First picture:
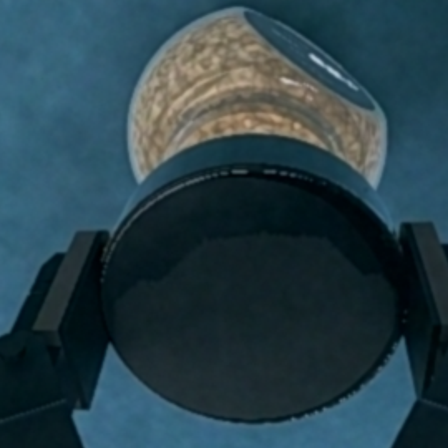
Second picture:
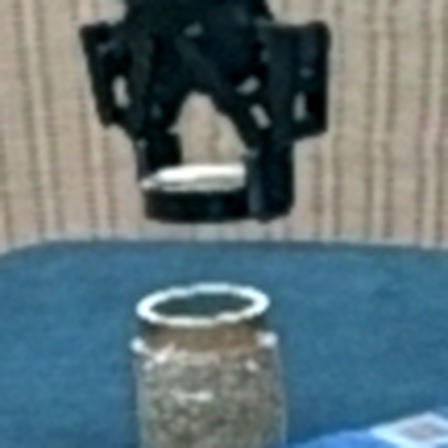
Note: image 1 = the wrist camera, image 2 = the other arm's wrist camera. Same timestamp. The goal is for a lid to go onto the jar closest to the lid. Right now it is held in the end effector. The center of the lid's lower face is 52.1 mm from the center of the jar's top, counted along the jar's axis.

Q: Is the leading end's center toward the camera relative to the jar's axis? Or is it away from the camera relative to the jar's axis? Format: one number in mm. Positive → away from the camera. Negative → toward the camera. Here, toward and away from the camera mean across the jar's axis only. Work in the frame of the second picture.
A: 2.8
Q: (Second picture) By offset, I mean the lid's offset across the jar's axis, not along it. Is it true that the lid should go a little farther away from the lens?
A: No
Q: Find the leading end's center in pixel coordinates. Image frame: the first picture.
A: (255, 267)
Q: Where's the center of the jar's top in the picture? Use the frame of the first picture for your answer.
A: (253, 198)
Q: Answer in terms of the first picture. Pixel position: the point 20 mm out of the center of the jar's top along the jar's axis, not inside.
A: (251, 228)
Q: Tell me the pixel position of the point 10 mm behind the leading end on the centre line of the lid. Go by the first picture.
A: (254, 291)
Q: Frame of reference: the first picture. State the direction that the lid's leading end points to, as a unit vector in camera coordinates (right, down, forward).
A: [0.08, -0.45, 0.89]
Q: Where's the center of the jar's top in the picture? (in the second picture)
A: (202, 304)
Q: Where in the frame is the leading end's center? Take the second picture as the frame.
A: (212, 210)
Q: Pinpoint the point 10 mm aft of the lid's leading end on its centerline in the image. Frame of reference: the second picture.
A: (212, 192)
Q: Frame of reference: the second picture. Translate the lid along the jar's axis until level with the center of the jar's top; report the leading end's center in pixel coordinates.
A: (216, 302)
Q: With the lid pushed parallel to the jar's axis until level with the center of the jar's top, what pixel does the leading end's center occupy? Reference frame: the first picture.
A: (260, 177)
